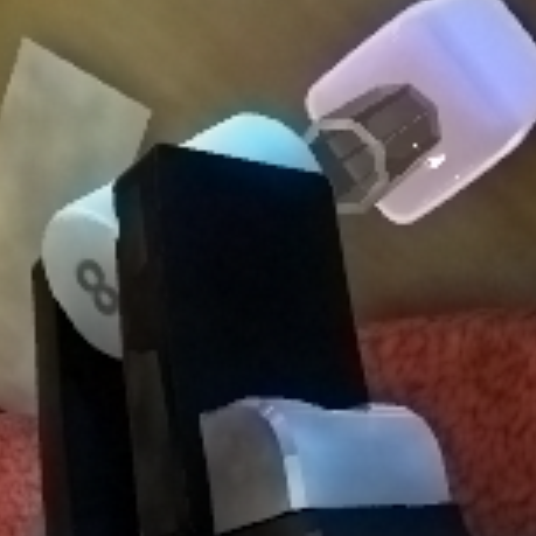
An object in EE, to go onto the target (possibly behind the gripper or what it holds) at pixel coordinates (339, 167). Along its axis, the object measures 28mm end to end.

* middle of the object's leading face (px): (266, 185)
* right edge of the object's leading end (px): (330, 202)
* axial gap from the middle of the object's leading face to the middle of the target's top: 18.5 mm

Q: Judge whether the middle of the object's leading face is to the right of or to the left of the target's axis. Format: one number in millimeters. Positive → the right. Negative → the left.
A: -1.8

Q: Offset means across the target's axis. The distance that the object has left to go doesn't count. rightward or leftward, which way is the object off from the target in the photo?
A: leftward

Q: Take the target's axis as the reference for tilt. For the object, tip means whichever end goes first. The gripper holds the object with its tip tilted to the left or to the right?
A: The tip is tilted to the right.

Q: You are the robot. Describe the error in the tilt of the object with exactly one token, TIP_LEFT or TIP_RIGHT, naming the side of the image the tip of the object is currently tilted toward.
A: TIP_RIGHT

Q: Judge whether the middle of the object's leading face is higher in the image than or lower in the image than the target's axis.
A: higher

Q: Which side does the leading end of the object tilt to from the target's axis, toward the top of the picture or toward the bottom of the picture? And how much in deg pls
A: up, 8.7 degrees

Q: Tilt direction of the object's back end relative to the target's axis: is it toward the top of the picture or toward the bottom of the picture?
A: down
